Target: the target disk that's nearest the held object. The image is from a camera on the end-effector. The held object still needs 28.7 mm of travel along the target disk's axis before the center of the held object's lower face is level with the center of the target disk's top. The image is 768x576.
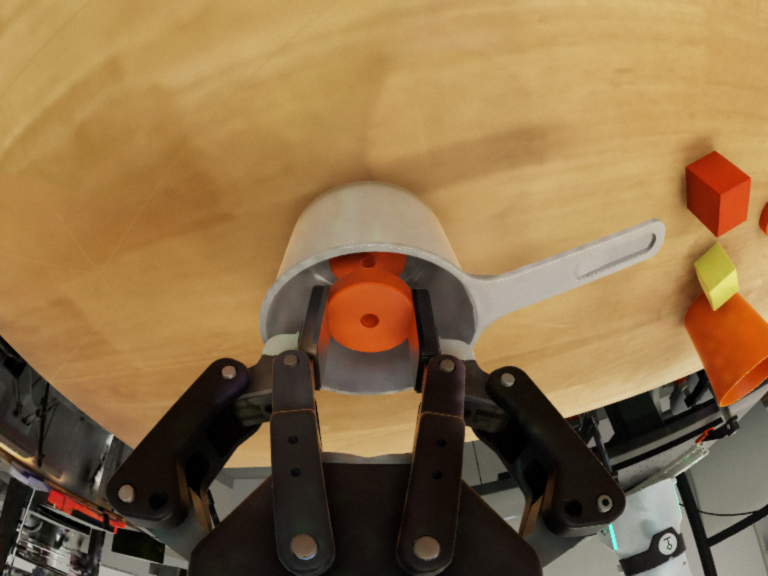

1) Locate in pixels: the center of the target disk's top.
(367, 261)
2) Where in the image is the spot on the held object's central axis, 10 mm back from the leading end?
(369, 321)
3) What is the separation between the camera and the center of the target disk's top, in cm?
17.5 cm
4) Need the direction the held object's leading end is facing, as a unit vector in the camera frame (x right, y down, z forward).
[-0.01, -0.59, 0.81]
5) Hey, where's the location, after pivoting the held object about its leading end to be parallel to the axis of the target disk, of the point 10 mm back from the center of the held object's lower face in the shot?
(371, 322)
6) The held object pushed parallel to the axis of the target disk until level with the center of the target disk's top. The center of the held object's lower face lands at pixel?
(368, 261)
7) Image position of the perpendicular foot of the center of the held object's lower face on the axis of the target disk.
(369, 304)
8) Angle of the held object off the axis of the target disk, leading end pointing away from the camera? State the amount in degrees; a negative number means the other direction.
6.1
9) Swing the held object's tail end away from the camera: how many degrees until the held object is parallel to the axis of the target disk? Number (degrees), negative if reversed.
6.1
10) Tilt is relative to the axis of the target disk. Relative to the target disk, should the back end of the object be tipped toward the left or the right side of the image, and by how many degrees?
Toward the right side, 2.7 degrees
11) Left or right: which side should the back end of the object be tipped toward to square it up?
Right
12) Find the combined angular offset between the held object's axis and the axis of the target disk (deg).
6.6°
